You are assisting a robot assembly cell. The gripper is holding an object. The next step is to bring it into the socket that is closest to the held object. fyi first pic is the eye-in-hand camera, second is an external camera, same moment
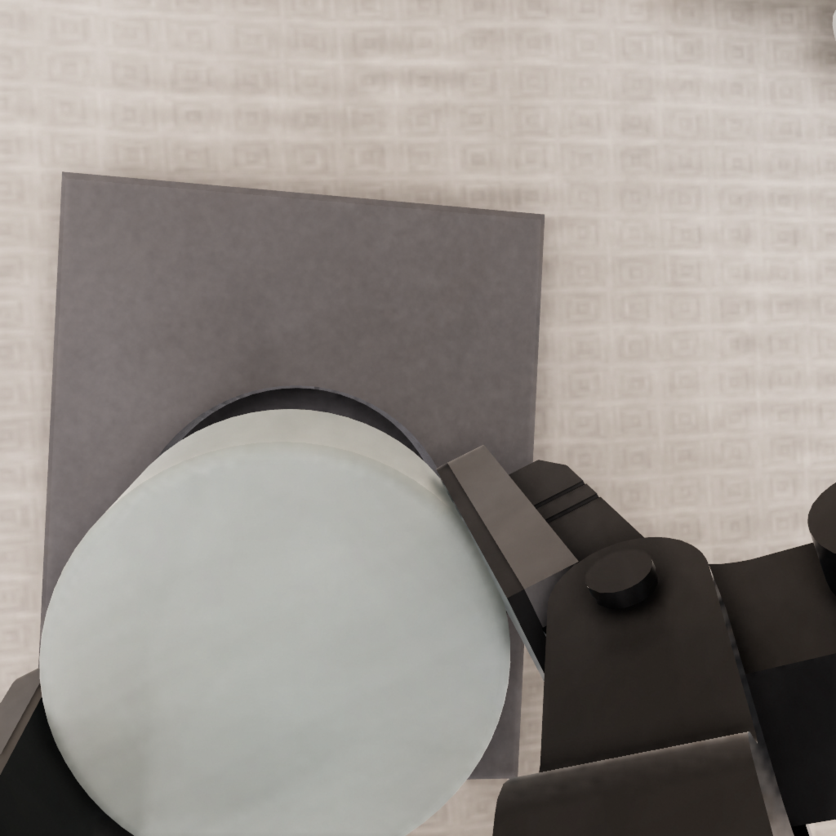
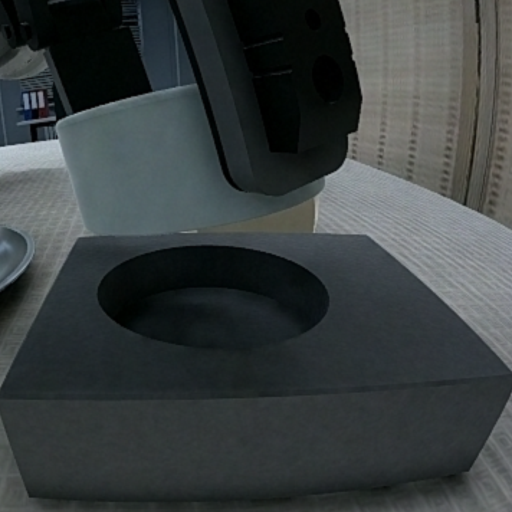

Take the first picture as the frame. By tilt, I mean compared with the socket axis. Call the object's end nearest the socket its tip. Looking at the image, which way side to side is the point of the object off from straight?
Right

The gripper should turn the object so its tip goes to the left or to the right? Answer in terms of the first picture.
So the tip goes to the left.

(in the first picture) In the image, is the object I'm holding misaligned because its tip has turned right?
Yes

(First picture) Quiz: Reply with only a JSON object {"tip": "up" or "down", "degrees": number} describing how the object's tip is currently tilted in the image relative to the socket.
{"tip": "up", "degrees": 10}

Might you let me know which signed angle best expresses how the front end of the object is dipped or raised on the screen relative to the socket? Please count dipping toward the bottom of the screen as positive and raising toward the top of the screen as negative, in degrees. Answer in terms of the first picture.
-10°

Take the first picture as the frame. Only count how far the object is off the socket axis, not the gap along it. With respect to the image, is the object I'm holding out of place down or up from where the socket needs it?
down
